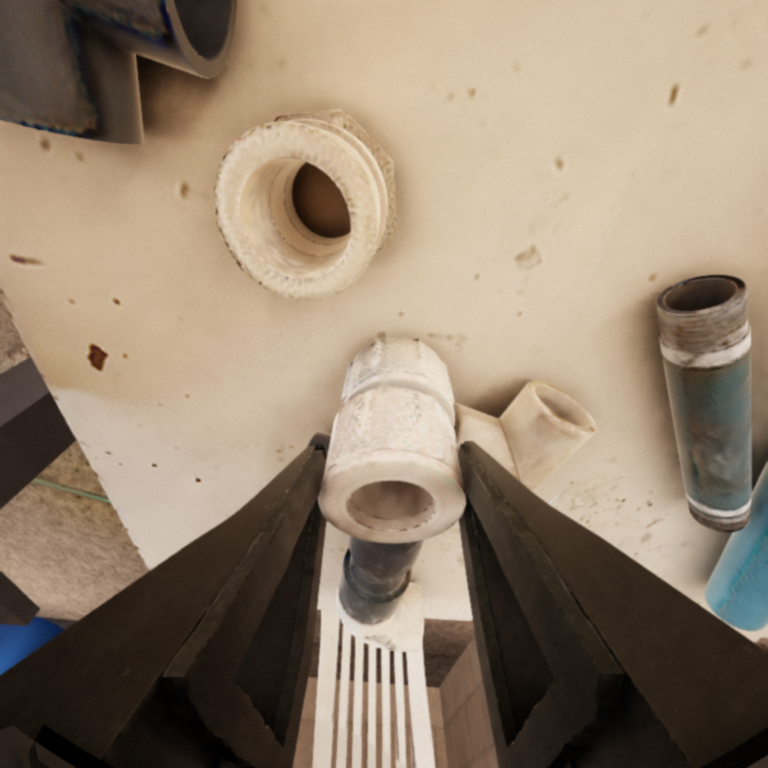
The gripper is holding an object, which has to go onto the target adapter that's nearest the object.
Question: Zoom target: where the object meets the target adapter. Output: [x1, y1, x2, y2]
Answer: [240, 320, 460, 540]
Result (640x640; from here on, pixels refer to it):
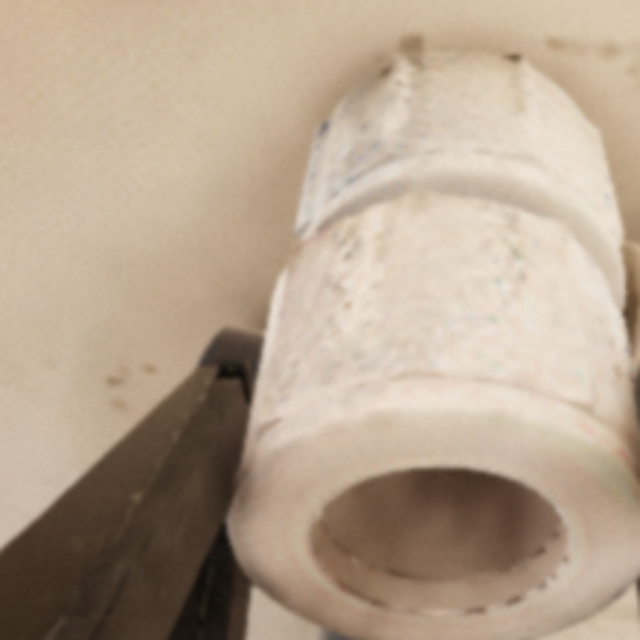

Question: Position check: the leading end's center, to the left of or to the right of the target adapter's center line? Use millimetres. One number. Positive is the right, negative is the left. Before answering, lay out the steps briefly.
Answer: Leading end at (442, 327), target adapter at (457, 306)
Gap along the axis ≈ 3.0 mm
Pushed straight on, it lands at (442, 309)
Its miss has a component of 15.1 px to the left
Scale that way ≈ 8.87 px/mm
Offset = 15.1 / 8.87 = 1.7 mm
Answer: -1.7

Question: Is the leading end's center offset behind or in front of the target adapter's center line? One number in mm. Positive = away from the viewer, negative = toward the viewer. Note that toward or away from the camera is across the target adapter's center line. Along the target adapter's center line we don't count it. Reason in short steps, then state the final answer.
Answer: Leading end at (442, 327), target adapter at (457, 306)
Gap along the axis ≈ 3.0 mm
Pushed straight on, it lands at (442, 309)
Its miss has a component of 2.6 px away from the viewer
Scale that way ≈ 6.69 px/mm
Offset = 2.6 / 6.69 = 0.4 mm
Answer: +0.4

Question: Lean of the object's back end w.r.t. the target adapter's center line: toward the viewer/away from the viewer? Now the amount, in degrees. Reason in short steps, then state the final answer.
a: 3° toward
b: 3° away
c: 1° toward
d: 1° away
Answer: If it were straight, the object would be seen about 43° from end-on
It's seen about 46° from end-on
Its back end leans 46 - 43 = 3° away from the viewer, so its leading end points toward the viewer
Answer: b
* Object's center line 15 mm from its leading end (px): (441, 438)
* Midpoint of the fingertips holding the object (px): (440, 407)
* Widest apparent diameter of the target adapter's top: 335 px
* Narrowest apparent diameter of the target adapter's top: 253 px
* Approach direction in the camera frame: [0.02, -0.57, 0.82]
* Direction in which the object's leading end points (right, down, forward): [0.02, -0.61, 0.79]
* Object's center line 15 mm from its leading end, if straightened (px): (441, 432)
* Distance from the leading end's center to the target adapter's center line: 1.7 mm
